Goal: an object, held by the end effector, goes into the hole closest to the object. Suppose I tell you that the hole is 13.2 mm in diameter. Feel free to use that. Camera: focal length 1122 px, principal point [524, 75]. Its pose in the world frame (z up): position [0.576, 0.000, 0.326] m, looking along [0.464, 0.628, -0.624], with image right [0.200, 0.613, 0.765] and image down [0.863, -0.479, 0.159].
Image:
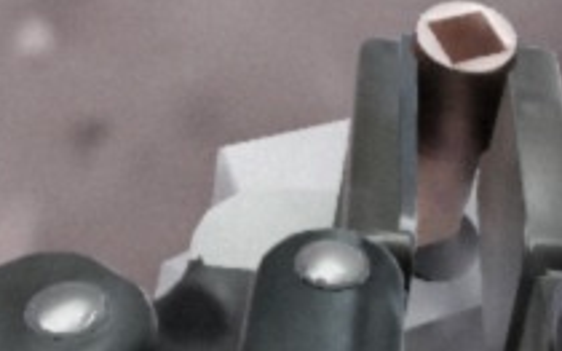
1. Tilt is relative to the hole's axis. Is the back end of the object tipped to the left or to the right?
left

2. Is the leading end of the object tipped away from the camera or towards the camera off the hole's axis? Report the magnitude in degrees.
Towards, 4°

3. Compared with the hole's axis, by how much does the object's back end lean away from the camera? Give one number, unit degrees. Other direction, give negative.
4

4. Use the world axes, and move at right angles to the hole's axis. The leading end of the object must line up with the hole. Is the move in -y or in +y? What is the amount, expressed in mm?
+y, 3.2 mm

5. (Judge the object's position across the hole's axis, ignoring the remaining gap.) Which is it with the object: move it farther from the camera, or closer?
Move it farther from the camera, 2.8 mm.

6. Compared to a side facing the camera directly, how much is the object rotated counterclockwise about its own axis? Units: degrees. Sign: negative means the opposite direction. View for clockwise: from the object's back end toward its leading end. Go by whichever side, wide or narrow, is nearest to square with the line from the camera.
34

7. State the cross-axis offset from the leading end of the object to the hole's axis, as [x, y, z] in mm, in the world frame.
[0.1, 3.2, 0.1]

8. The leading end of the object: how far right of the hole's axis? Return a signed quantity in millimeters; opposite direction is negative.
-1.4

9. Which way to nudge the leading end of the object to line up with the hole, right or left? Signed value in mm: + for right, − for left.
1.4

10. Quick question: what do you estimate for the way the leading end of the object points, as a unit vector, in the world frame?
[0.89, -0.01, -0.46]

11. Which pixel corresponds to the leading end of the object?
[427, 224]

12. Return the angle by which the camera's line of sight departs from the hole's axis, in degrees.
33°

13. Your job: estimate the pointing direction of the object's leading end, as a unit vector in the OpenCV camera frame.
[-0.19, 0.70, 0.69]

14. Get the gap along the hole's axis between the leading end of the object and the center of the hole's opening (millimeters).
7.2 mm

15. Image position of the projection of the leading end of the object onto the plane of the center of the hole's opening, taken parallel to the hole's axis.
[416, 252]

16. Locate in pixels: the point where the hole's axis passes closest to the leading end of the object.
[444, 211]

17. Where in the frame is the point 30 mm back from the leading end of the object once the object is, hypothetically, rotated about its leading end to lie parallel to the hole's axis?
[484, 82]

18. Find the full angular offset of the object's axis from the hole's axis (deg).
7°
